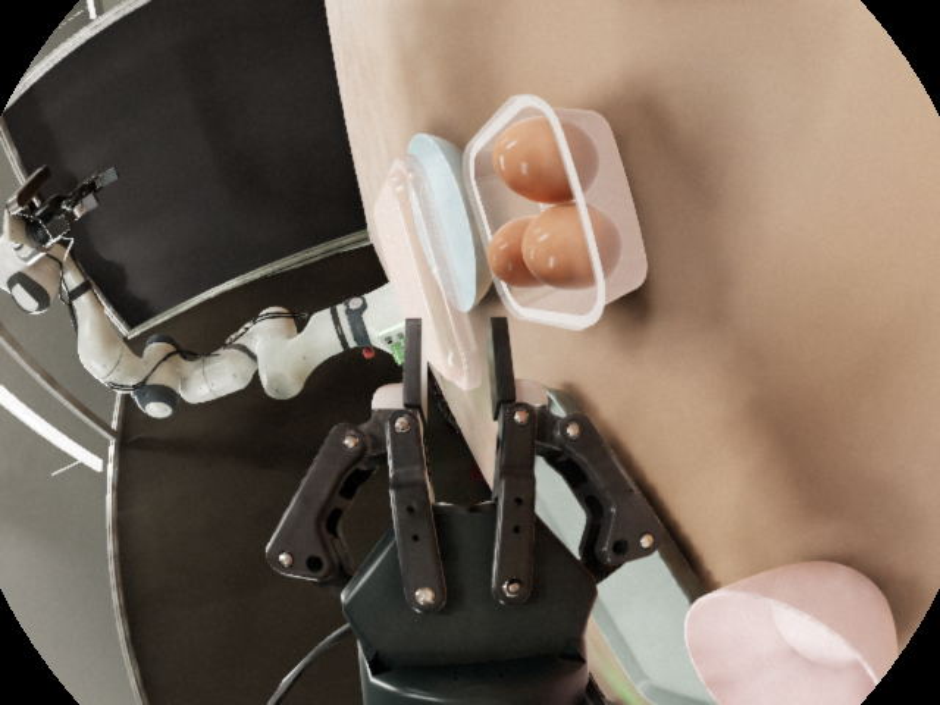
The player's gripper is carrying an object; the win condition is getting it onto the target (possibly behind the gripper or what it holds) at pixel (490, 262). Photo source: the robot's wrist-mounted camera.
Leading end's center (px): (425, 273)
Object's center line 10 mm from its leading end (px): (406, 279)
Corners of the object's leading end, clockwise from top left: (417, 137), (491, 401), (432, 350), (385, 194)
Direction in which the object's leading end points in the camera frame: [0.91, -0.34, 0.25]
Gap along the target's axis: 34 mm
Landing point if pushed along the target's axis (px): (488, 254)
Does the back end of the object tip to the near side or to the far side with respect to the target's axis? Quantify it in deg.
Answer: 0.7° to the near side
